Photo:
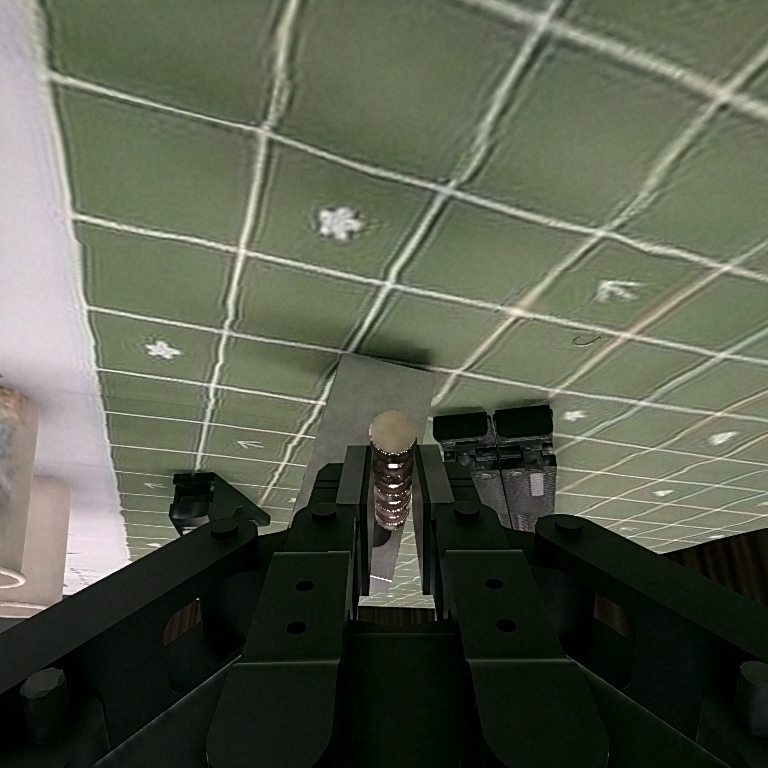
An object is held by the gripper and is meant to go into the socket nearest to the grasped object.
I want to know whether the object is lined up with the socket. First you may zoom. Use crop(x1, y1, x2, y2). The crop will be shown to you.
crop(310, 450, 440, 580)
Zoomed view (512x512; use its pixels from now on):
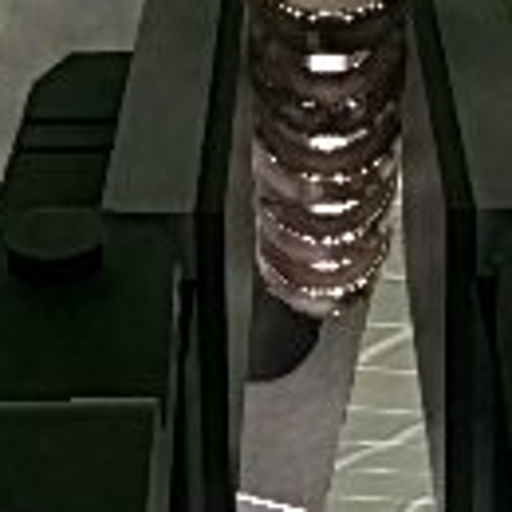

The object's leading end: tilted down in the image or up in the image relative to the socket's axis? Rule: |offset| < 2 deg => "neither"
neither

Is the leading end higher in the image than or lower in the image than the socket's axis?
higher

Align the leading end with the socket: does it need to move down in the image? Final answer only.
yes

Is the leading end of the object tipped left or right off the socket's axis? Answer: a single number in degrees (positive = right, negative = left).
3

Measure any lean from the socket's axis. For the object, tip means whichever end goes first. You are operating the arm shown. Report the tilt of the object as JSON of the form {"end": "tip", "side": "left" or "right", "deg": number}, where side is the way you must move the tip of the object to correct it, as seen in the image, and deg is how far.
{"end": "tip", "side": "left", "deg": 3}
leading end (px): [322, 275]
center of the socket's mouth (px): [253, 313]
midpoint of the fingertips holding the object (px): [327, 155]
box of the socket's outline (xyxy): [185, 246, 321, 383]
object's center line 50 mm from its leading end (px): [325, 90]
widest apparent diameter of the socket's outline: 138 px
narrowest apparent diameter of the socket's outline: 136 px
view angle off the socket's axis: 13 deg

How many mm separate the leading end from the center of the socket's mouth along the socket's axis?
Can't tell exactly from nearly end-on: roughly 0 to 12 mm. A look from the side would help.
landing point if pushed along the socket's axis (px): [322, 278]
